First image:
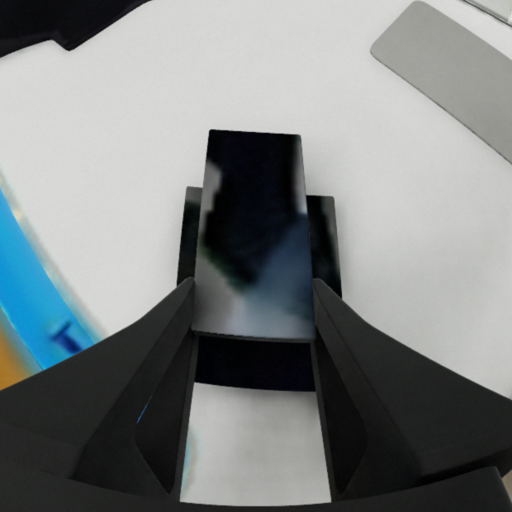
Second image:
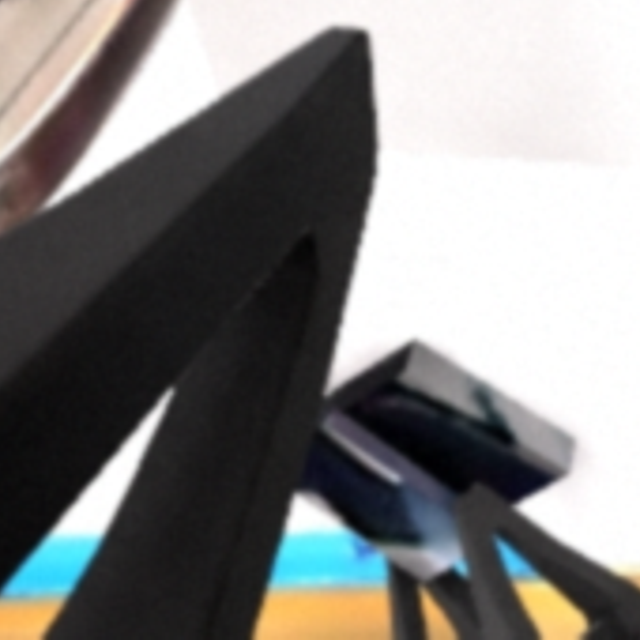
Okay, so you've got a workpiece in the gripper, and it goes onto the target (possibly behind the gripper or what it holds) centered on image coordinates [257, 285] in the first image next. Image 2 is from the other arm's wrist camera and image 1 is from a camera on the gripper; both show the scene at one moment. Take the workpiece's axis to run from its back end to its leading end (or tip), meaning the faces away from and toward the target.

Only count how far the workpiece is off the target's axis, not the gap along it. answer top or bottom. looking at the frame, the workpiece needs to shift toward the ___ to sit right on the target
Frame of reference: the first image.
bottom

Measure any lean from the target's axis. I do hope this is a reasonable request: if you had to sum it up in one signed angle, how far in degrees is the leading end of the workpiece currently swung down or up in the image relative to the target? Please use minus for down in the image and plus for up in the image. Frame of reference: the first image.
-6°

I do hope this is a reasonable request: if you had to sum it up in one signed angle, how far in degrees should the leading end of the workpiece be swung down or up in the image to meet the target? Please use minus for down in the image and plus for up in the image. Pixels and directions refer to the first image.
+6°

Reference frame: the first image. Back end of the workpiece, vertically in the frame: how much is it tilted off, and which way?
6°, up

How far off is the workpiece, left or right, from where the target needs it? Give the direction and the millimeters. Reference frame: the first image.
1.1 mm left
